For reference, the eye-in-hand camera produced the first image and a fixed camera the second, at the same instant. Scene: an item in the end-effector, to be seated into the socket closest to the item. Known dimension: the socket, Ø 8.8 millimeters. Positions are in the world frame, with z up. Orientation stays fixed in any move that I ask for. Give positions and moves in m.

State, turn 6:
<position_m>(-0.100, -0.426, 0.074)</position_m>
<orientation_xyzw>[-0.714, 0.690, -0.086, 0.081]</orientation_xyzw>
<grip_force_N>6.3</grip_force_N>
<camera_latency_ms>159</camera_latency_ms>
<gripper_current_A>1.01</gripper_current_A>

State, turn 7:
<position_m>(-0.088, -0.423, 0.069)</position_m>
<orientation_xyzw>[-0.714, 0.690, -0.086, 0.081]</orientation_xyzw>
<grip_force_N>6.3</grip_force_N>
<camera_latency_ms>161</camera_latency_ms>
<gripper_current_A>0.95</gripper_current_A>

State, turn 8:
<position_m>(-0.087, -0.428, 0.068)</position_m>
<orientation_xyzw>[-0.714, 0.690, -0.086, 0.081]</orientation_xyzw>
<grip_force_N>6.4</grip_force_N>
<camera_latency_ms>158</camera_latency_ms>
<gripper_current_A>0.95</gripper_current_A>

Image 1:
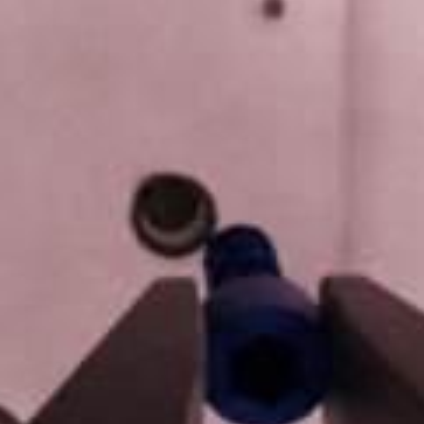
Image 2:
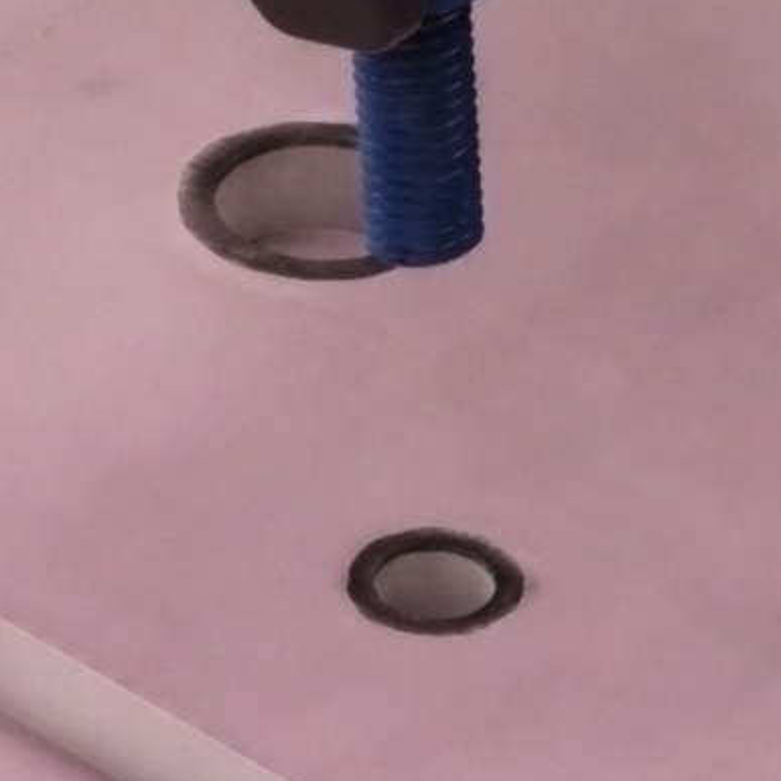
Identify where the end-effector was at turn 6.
(-0.100, -0.426, 0.074)

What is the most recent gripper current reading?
0.95 A
